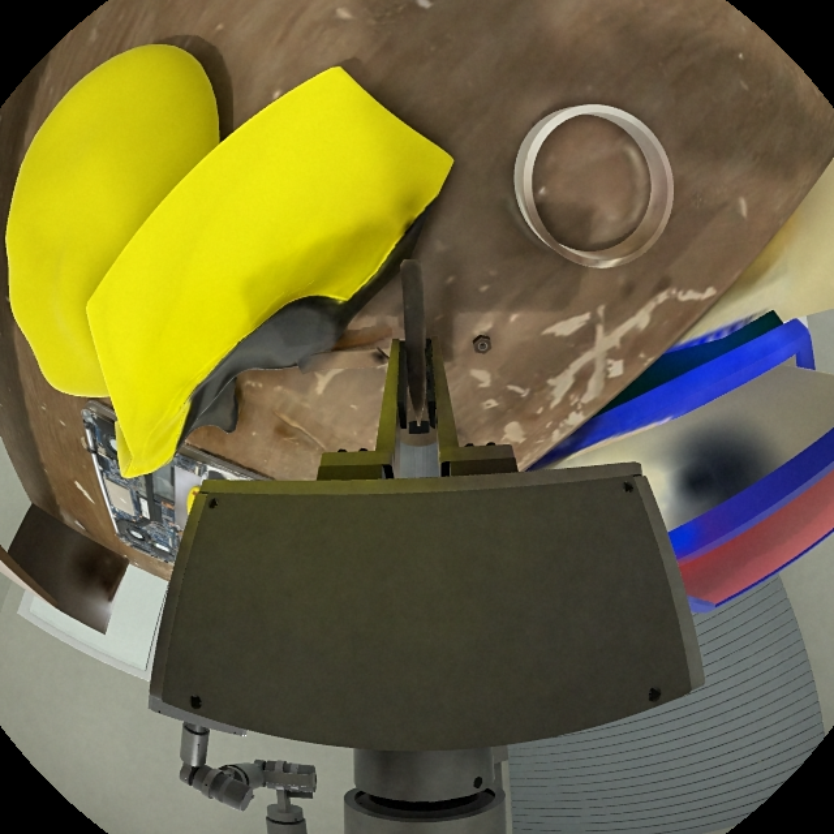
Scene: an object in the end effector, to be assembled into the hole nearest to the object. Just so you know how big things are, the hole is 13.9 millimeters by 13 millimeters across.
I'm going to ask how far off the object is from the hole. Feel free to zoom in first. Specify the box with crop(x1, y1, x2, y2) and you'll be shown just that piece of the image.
crop(350, 330, 490, 470)
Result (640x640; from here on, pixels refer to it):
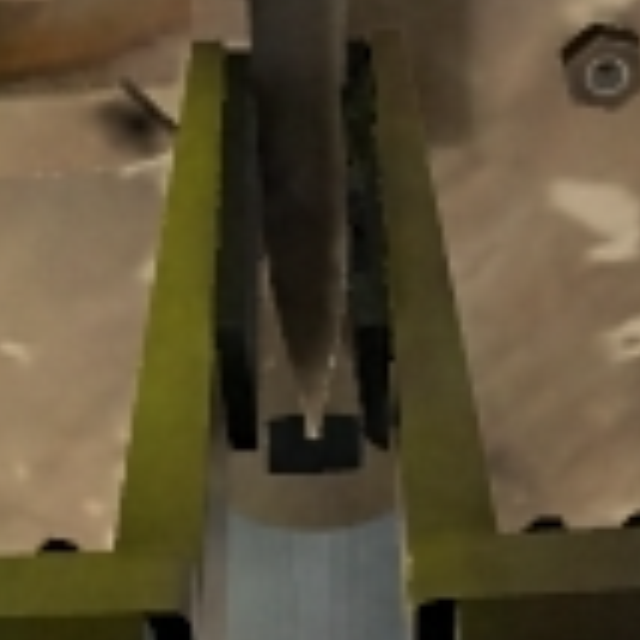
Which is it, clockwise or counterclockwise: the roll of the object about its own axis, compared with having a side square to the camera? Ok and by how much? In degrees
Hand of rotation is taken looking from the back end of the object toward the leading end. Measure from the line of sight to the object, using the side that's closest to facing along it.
Unclear from this view: somewhere between 32 deg clockwise and 1 deg counterclockwise. A closer look or another angle would help.
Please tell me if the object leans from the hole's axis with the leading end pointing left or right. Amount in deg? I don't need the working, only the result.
right, 1 deg
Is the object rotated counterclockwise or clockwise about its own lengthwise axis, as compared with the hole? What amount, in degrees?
Unclear from this view: somewhere between 24 deg clockwise and 8 deg counterclockwise. A closer look or another angle would help.
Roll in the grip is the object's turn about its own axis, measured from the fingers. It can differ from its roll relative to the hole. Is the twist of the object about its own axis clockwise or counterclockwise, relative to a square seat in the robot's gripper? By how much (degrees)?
Unclear from this view: probably between 22 deg clockwise and 10 deg counterclockwise. I'd look again from closer, or from another side.
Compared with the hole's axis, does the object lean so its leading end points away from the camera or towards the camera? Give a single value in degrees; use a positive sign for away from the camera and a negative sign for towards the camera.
+3
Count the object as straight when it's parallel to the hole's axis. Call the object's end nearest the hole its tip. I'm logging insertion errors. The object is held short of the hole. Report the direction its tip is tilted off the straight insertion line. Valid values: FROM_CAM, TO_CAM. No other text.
FROM_CAM
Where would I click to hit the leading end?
[318, 417]
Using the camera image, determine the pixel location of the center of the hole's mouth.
[315, 442]
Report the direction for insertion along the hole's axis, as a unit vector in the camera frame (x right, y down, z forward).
[0.03, 0.74, 0.67]
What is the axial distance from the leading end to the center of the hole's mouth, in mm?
5.1 mm
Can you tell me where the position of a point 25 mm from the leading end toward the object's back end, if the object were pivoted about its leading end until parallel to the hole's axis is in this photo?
[314, 278]
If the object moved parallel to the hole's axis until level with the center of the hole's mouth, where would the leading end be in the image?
[319, 443]
